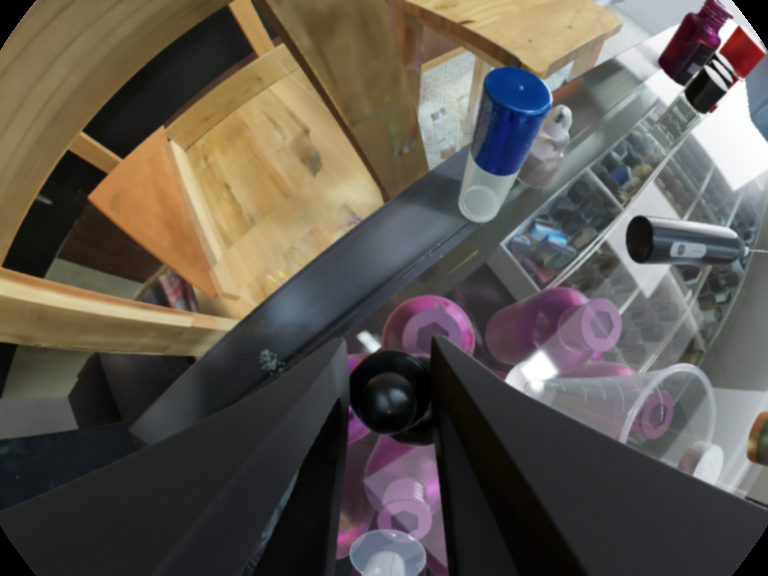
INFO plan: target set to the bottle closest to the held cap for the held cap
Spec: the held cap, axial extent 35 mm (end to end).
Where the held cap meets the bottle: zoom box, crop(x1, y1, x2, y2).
crop(280, 290, 480, 490)
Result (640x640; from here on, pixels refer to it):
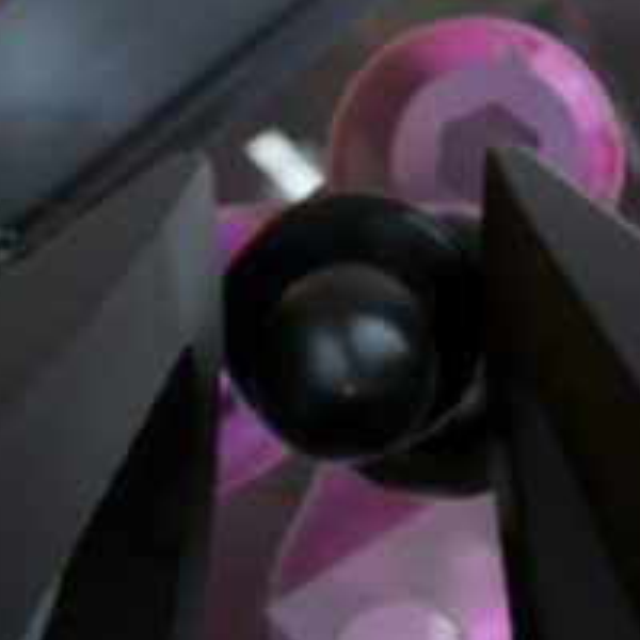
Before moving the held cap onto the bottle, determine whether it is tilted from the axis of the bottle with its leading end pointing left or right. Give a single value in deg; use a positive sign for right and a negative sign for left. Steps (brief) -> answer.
Leading end at x=356, y=307
30 mm back along its center line: x=342, y=374
If it were straight, that would be at x=309, y=371
The difference has a component of 32.1 px right
At about 16.33 px/mm, that's 32.1 / 16.33 = 2.0 mm
Its tail end leans asin(2.0 / 30) = 4° that way, so its leading end points left
Answer: -4
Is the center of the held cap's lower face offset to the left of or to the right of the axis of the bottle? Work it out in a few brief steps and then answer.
Leading end at x=356, y=307, bottle at x=440, y=407
Gap along the axis ≈ 3.3 mm
Pushed straight on, it lands at x=359, y=302
Its miss has a component of 81.2 px left
Scale that way ≈ 10.67 px/mm
Offset = 81.2 / 10.67 = 7.6 mm
Answer: left
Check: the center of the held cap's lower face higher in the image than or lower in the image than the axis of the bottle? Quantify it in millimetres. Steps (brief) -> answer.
Leading end at x=356, y=307, bottle at x=440, y=407
Gap along the axis ≈ 3.3 mm
Pushed straight on, it lands at x=359, y=302
Its miss has a component of 104.7 px toward the top of the picture
Scale that way ≈ 10.29 px/mm
Offset = 104.7 / 10.29 = 10.2 mm
Answer: 10.2 mm higher
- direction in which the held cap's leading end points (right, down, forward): [0.05, 0.17, 0.98]
